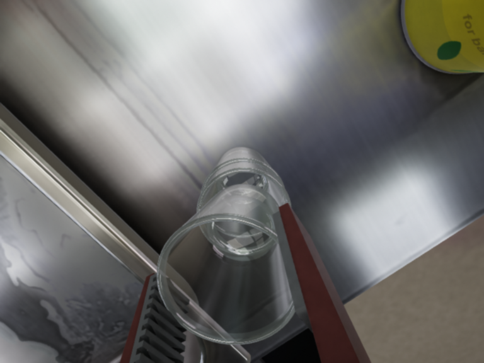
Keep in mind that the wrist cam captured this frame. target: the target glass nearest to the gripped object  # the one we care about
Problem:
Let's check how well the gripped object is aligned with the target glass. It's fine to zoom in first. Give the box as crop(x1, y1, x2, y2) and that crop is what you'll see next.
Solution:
crop(130, 163, 330, 363)
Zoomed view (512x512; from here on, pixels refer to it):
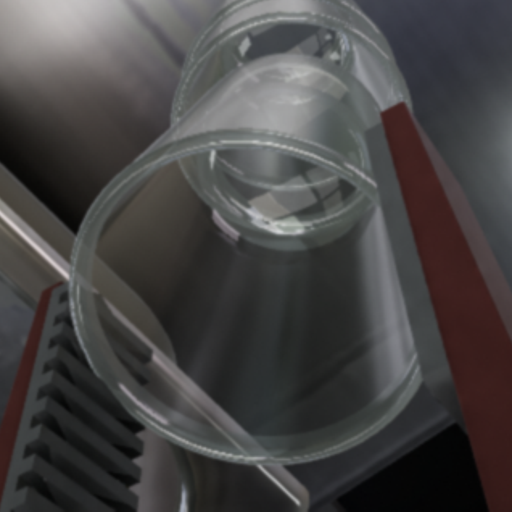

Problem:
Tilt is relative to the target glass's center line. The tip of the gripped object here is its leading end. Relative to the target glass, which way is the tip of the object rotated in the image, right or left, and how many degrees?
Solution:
Right, 7 degrees

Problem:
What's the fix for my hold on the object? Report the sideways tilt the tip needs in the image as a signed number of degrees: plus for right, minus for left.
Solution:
-7°

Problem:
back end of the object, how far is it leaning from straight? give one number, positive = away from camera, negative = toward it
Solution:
-3°

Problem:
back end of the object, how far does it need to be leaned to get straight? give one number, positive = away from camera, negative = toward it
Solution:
+3°

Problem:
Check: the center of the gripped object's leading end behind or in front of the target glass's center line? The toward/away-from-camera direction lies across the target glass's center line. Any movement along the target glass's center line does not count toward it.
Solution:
behind

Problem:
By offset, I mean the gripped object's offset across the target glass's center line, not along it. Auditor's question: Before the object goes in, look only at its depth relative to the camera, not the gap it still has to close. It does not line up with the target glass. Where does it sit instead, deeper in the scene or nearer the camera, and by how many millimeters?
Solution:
Deeper in the scene, 1 mm

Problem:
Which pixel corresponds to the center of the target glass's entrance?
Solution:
[292, 130]

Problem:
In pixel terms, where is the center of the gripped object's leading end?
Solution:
[292, 142]

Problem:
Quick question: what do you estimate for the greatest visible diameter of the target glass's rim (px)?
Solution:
223 px

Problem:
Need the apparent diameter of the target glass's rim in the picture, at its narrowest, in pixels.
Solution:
204 px

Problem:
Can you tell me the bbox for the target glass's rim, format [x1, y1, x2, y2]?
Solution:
[180, 24, 403, 228]

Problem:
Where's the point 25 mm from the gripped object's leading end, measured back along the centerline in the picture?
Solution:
[278, 197]

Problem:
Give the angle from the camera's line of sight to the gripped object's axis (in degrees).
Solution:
24 deg

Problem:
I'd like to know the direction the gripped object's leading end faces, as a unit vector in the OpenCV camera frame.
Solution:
[0.11, -0.28, 0.95]

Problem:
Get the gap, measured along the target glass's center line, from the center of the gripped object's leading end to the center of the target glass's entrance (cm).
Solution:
0.4 cm

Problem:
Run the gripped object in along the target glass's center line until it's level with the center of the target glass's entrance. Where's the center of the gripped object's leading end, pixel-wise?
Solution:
[292, 134]

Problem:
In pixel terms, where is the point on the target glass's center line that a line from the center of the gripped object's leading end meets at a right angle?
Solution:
[293, 139]

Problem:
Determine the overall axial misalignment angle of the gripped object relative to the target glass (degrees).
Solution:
8 deg
